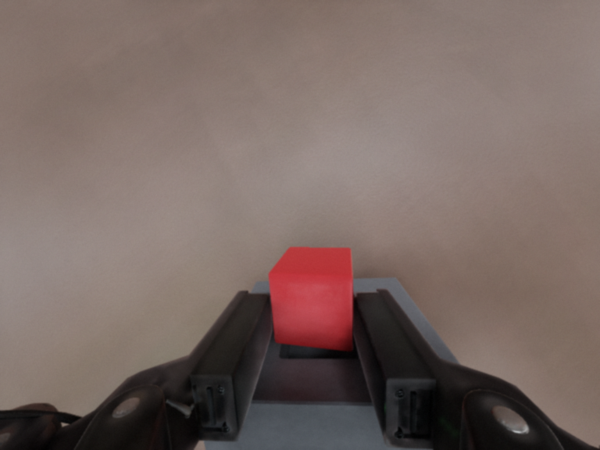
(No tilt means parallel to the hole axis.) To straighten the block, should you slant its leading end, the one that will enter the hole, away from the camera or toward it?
away

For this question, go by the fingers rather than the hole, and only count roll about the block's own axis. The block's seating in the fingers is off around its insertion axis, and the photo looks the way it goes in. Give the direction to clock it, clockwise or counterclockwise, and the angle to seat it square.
counterclockwise, 8.4°

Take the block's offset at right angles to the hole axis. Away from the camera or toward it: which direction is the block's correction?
Toward the camera.

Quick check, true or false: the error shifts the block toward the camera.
False

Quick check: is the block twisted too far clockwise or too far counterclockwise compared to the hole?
clockwise

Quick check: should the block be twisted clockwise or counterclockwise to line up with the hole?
counterclockwise

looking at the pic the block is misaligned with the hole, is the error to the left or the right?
to the left

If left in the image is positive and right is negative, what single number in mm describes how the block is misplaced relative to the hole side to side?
+1.9 mm

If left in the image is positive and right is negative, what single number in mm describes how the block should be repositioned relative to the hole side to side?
-1.9 mm
